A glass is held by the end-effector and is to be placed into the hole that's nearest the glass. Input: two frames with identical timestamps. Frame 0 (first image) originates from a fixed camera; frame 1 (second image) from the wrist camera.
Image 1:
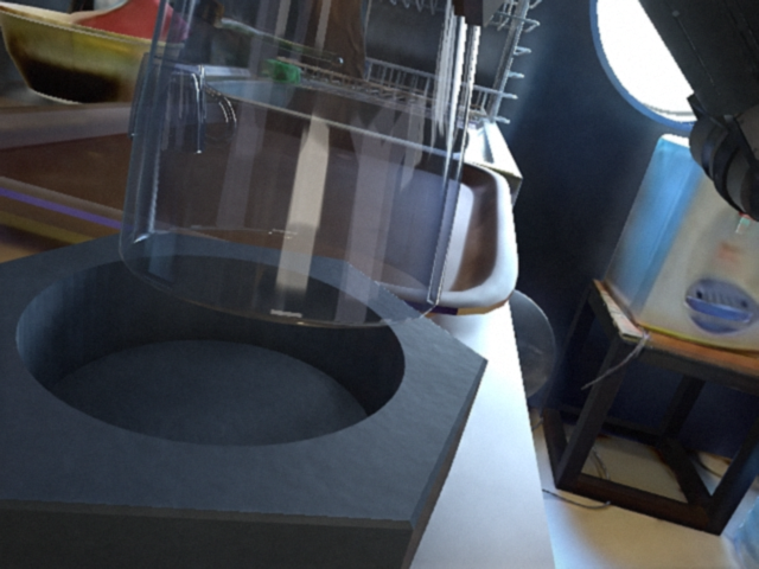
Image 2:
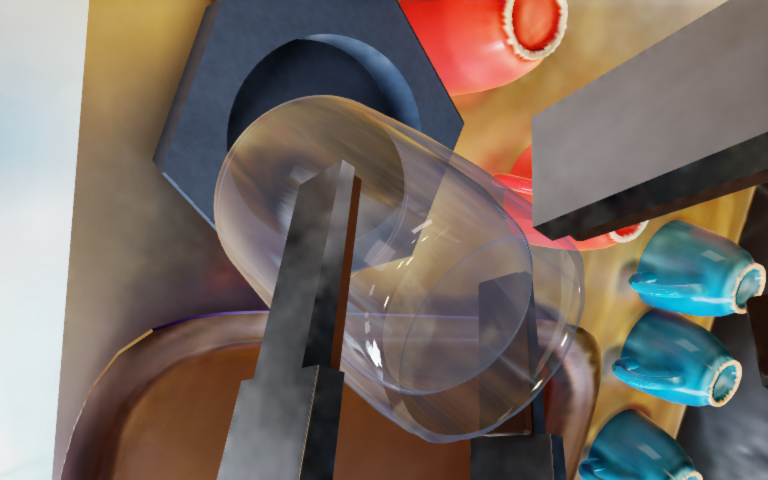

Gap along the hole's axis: 7.9 mm
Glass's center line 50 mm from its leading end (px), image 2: (381, 249)

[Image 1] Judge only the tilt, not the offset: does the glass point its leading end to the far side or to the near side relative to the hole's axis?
Near side
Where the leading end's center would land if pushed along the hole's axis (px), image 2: (311, 196)

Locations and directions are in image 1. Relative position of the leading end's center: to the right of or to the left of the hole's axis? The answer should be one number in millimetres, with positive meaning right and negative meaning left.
10.9

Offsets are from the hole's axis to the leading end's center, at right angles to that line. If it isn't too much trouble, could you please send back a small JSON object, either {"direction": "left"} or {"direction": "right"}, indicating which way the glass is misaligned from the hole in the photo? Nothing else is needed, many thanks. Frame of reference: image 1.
{"direction": "right"}
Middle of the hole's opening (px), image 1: (230, 325)
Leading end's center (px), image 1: (287, 269)

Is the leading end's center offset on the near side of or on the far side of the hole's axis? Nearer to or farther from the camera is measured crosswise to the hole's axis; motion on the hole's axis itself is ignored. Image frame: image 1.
Far side

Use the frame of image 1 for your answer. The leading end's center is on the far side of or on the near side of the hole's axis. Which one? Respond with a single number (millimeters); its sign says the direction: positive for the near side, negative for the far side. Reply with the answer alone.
-18.7
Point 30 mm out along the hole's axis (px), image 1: (249, 196)
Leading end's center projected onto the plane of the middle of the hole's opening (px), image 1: (282, 297)
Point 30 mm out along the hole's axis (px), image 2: (366, 153)
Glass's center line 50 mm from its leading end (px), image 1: (320, 62)
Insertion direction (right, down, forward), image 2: [-0.46, -0.25, 0.85]
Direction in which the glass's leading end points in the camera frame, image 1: [-0.20, 0.94, 0.26]
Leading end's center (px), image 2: (318, 200)
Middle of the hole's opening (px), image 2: (332, 144)
